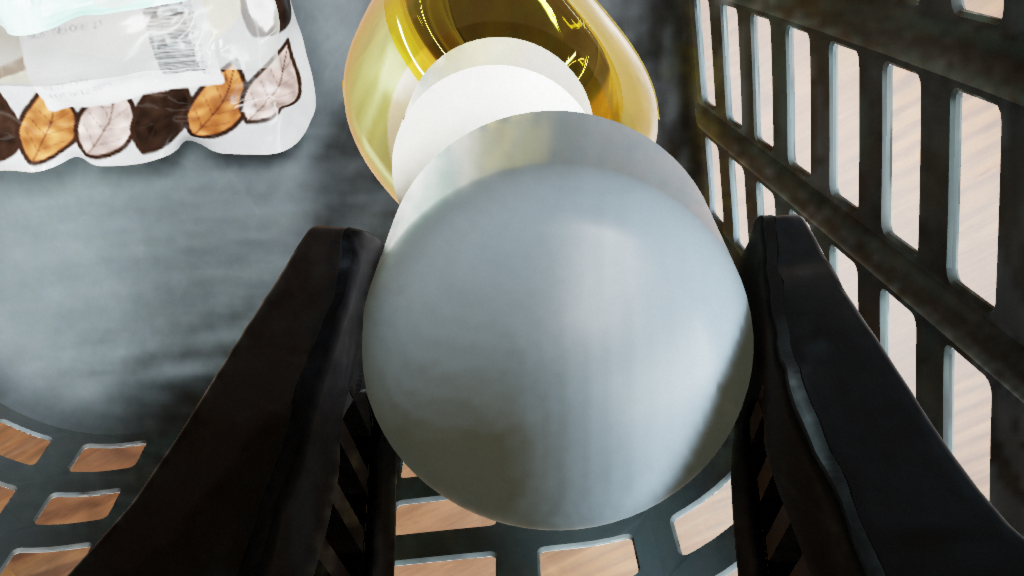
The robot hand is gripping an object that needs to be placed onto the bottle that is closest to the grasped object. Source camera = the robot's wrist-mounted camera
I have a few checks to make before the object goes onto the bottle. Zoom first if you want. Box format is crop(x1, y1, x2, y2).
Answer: crop(330, 0, 850, 520)
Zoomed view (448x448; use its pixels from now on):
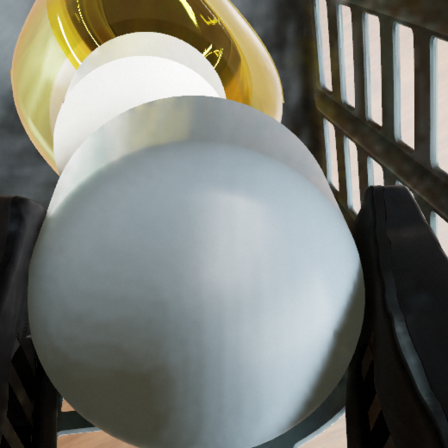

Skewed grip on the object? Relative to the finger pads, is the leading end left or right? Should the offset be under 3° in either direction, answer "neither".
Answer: neither

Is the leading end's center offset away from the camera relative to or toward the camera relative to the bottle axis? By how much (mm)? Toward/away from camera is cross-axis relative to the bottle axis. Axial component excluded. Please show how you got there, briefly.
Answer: Leading end at [191, 237], bottle at [142, 148]
Gap along the axis ≈ 33.4 mm
Pushed straight on, it lands at [186, 161]
Its miss has a component of 11.9 px away from the camera
Scale that way ≈ 6.35 px/mm
Offset = 11.9 / 6.35 = 1.9 mm
So: 1.9 mm away

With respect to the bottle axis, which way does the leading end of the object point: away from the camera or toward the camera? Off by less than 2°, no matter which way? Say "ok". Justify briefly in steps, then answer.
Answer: If it were straight, the object would be seen about 21° from end-on
It's seen about 20° from end-on
Its rear end leans 21 - 20 = 1° toward the camera, so its leading end points away from the camera
So: ok

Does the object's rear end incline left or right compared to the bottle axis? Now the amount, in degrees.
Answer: 1° left

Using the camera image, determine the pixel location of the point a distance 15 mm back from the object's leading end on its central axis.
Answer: [193, 288]

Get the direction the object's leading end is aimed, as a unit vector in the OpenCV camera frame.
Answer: [0.02, -0.36, 0.93]

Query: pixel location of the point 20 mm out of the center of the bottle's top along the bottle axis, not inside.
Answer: [138, 187]
